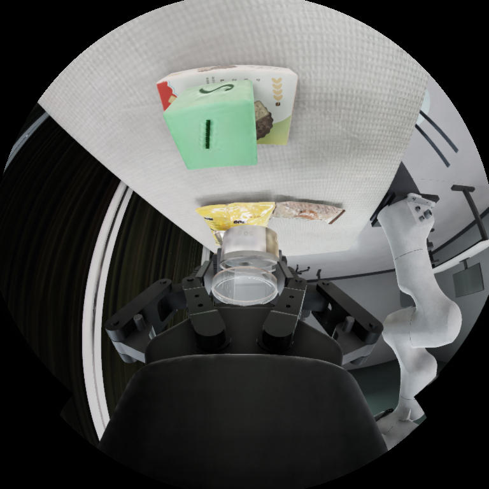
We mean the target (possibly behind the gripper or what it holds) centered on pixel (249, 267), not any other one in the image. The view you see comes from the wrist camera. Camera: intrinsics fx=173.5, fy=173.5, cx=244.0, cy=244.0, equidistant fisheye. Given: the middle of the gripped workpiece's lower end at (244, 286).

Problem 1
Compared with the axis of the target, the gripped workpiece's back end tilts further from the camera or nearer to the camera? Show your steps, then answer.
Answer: If it were straight, the gripped workpiece would be seen about 81° from end-on
It's seen about 59° from end-on
Its back end leans 81 - 59 = 22° nearer to the camera, so its leading end points further from the camera
So: nearer
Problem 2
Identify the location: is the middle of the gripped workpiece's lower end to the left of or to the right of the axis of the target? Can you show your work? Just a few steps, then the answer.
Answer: Leading end at (244, 286), target at (249, 267)
Gap along the axis ≈ 18.3 mm
Pushed straight on, it lands at (245, 267)
Its miss has a component of 4.4 px to the left
Scale that way ≈ 1.03 px/mm
Offset = 4.4 / 1.03 = 4.3 mm
So: left
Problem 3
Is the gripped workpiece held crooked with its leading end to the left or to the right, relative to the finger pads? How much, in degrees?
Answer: Hard to tell from this view: probably between 3° left and 25° right. I'd look again from closer, or from another side.
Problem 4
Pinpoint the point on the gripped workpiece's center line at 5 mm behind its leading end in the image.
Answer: (244, 290)
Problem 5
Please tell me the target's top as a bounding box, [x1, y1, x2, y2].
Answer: [219, 258, 280, 274]
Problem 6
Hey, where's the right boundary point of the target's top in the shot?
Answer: (279, 268)
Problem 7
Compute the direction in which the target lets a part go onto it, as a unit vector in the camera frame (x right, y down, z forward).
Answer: [0.02, -0.92, 0.38]
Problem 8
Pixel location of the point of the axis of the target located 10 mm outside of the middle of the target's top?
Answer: (249, 278)
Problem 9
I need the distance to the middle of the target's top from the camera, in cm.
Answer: 16.9 cm
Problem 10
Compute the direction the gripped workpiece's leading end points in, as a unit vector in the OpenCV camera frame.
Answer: [0.02, -0.70, 0.71]
